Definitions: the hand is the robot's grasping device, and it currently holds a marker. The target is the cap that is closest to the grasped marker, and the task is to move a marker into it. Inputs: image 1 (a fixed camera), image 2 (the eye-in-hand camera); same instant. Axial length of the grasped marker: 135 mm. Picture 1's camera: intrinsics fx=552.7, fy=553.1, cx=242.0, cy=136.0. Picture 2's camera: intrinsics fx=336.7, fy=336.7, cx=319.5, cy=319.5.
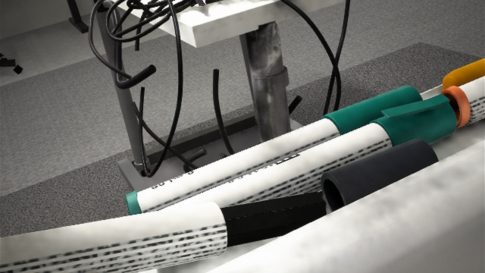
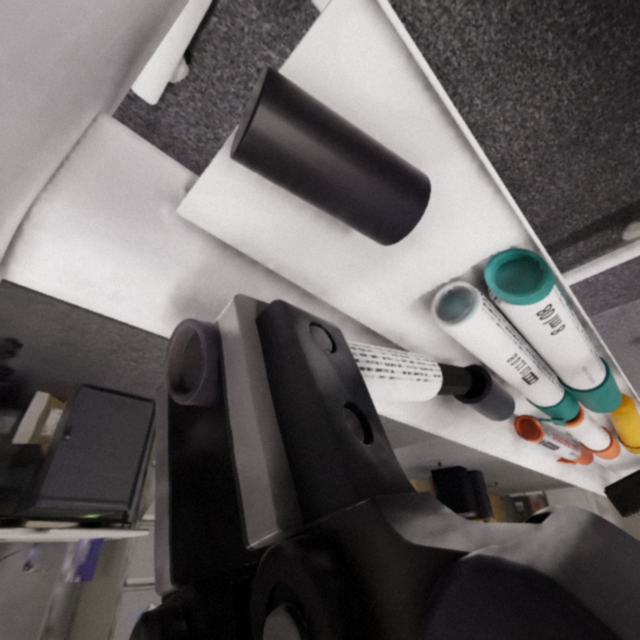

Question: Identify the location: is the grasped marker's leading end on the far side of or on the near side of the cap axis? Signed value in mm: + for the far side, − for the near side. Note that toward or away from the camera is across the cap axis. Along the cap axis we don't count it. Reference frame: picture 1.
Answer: -3

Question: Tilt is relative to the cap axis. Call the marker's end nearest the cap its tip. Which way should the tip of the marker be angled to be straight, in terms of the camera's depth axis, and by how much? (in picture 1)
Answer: Toward the camera, 12°

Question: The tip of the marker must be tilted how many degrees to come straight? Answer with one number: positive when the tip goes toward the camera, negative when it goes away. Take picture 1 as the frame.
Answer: +12°
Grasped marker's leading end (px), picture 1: (316, 209)
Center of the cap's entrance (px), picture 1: (334, 198)
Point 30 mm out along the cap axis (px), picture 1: (261, 228)
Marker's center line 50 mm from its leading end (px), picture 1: (183, 234)
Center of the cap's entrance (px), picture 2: (470, 383)
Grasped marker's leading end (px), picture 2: (457, 380)
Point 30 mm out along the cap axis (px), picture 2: (444, 362)
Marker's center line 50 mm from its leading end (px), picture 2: (406, 376)
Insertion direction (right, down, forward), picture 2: [0.65, 0.42, 0.63]
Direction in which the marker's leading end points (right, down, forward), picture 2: [0.67, 0.16, 0.72]
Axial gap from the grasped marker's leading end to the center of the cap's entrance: 9 mm
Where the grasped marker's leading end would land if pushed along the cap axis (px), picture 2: (464, 386)
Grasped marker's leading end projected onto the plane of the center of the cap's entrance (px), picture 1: (338, 200)
